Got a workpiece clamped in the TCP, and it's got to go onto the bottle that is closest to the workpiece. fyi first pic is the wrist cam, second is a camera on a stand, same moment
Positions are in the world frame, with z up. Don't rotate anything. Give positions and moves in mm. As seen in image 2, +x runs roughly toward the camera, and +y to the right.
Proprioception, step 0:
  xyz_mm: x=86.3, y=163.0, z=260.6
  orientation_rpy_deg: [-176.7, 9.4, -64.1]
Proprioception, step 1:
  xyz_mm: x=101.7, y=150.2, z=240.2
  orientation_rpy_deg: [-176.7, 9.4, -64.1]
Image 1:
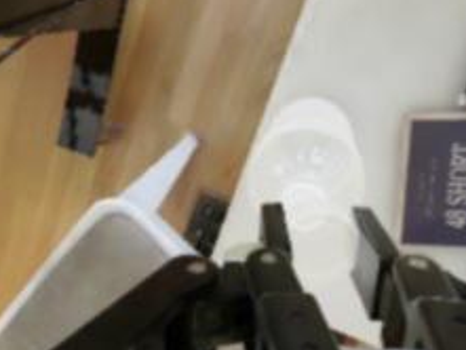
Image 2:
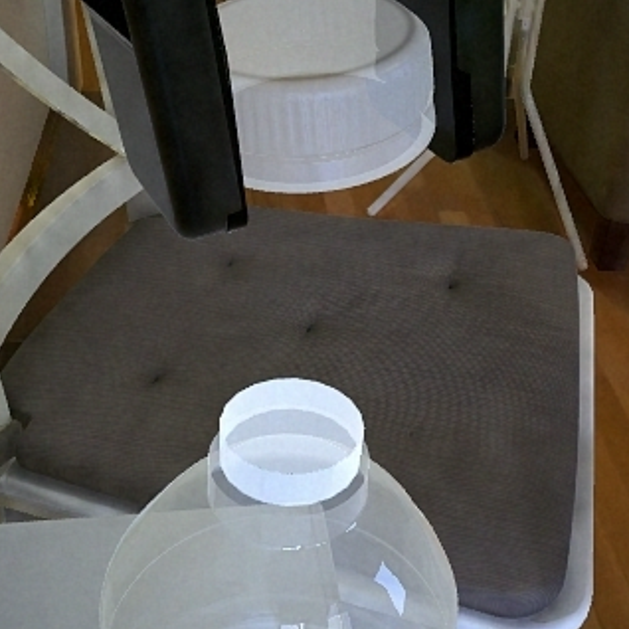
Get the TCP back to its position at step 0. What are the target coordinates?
x=86.3, y=163.0, z=260.6

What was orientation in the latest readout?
[-176.7, 9.4, -64.1]
